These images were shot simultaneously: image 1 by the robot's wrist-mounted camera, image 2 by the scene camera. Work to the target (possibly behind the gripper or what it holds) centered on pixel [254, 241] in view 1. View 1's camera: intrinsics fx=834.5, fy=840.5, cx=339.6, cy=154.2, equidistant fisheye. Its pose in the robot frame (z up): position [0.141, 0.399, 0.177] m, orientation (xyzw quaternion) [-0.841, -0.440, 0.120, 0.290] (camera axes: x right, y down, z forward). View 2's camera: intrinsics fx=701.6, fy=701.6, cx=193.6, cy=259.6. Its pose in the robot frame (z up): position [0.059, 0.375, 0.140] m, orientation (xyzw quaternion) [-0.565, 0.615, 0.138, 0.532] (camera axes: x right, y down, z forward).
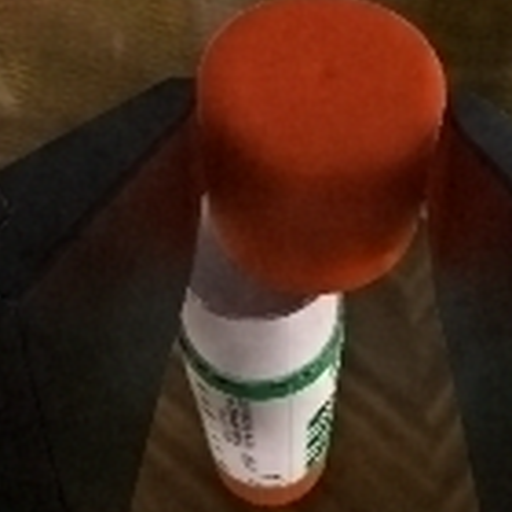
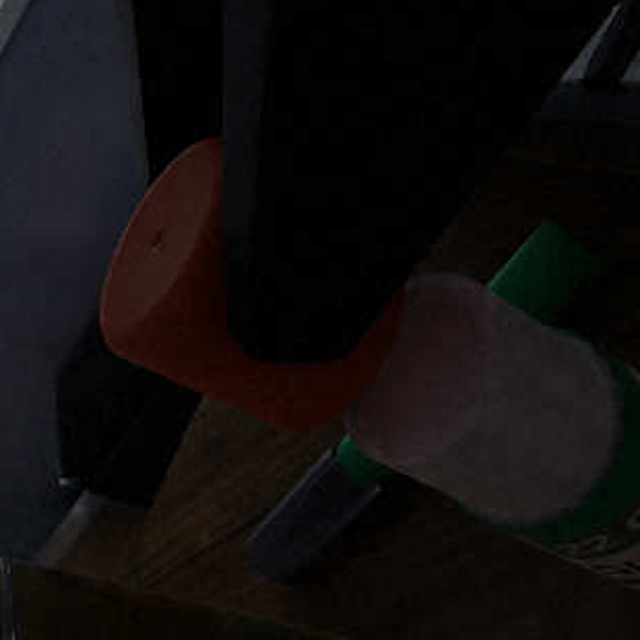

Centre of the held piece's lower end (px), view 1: (313, 201)
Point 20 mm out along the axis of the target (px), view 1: (249, 147)
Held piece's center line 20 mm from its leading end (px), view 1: (320, 92)
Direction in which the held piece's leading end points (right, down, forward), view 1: [-0.06, 0.60, 0.80]
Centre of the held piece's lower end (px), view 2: (322, 325)
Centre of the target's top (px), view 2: (412, 364)
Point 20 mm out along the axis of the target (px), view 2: (276, 290)
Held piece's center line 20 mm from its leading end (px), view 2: (182, 251)
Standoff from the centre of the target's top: 7.9 mm
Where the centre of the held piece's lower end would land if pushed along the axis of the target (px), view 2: (370, 351)
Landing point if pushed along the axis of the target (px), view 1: (311, 234)
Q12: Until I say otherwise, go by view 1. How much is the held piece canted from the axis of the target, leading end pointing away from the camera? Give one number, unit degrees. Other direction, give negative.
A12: 0
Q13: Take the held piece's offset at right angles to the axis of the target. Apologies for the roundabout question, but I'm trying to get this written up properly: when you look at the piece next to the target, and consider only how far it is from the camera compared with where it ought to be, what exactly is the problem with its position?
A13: It's too far from the camera
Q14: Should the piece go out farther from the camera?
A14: No
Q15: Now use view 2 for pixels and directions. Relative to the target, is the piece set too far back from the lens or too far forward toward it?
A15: Too far back from the lens, 7.4 mm.
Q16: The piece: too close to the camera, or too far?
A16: Too far
